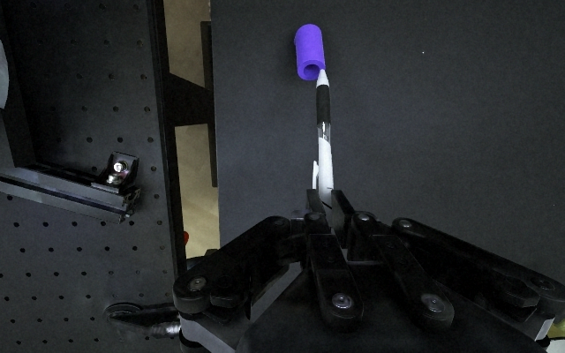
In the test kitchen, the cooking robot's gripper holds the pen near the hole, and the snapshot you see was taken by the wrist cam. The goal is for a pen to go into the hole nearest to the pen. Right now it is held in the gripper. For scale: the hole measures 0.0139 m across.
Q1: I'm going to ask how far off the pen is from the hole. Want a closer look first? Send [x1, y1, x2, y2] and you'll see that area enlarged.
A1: [280, 30, 380, 130]
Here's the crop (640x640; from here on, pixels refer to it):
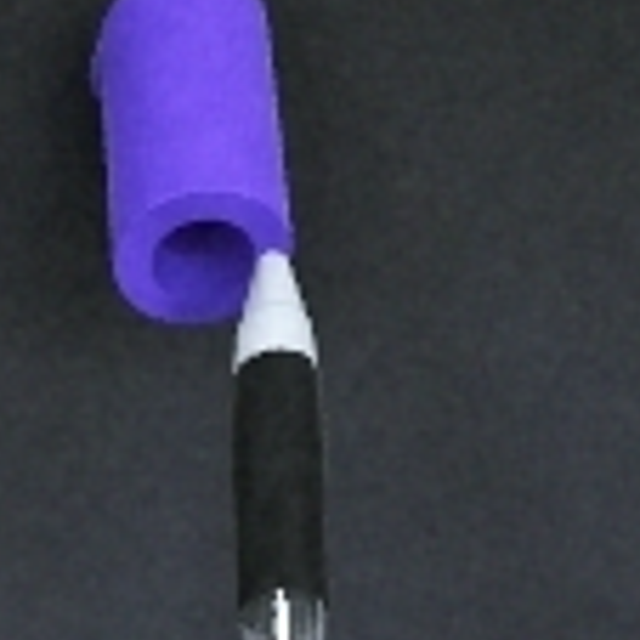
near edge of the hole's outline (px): (197, 220)
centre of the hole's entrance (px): (202, 260)
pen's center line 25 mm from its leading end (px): (276, 418)
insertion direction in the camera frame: [-0.03, -0.93, 0.37]
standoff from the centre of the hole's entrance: 4 mm
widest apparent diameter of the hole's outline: 106 px
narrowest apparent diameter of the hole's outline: 78 px
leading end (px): (272, 261)
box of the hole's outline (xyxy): [149, 219, 255, 298]
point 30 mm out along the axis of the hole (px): (218, 445)
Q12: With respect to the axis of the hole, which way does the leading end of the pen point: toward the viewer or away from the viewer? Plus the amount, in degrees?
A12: 0 degrees
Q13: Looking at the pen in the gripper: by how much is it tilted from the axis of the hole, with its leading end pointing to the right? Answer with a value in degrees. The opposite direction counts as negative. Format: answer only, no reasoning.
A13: 3
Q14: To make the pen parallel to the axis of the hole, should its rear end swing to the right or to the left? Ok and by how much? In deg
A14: 3 degrees right
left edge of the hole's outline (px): (150, 269)
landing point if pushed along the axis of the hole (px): (269, 240)
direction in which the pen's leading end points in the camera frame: [0.03, -0.93, 0.35]
